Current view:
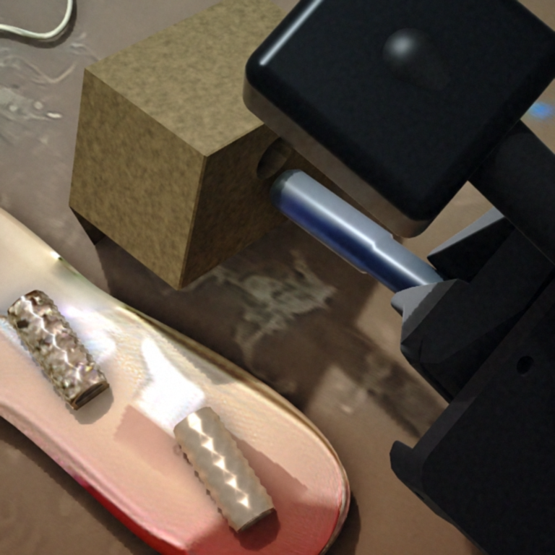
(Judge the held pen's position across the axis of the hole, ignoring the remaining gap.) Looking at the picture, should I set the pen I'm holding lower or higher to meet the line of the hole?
higher
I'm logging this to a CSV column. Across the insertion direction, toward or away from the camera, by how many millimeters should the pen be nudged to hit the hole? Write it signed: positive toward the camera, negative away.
8.1
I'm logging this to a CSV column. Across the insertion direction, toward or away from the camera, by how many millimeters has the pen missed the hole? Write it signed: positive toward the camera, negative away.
-8.1
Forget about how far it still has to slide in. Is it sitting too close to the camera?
No
